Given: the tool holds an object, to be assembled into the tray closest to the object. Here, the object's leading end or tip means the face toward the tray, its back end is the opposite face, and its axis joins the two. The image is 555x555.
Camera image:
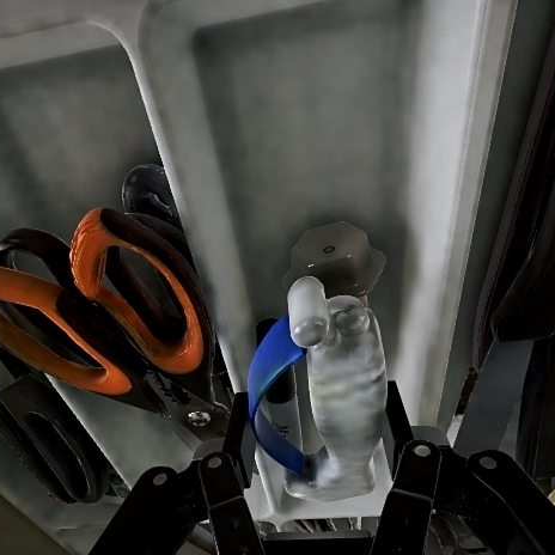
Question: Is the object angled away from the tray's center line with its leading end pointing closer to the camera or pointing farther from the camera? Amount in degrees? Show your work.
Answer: If it were straight, the object would be seen about 45° from end-on
It's seen about 54° from end-on
Its back end leans 54 - 45 = 9° farther from the camera, so its leading end points closer to the camera
Answer: 9° closer
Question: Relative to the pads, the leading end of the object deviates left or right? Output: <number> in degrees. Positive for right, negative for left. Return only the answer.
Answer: 0
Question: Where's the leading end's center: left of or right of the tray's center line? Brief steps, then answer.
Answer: Leading end at (314, 399), tray at (331, 374)
Gap along the axis ≈ 12.5 mm
Pushed straight in, it lands at (313, 381)
Its miss has a component of 18.0 px left
Scale that way ≈ 2.07 px/mm
Offset = 18.0 / 2.07 = 8.7 mm
Answer: Left
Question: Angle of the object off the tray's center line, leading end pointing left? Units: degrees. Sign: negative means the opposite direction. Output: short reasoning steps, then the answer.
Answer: Leading end at (314, 399)
20 mm back along its center line: (316, 437)
If it were straight, that would be at (316, 432)
The difference has a component of 0.6 px left
At about 2.33 px/mm, that's 0.6 / 2.33 = 0.3 mm
Its back end leans asin(0.3 / 20) = 1° that way, so its leading end points right
Answer: -1
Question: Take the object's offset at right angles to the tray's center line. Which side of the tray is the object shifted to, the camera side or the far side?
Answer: The far side, 3.6 mm.
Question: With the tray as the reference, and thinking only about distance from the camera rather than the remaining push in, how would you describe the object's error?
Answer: Further from the camera than the target
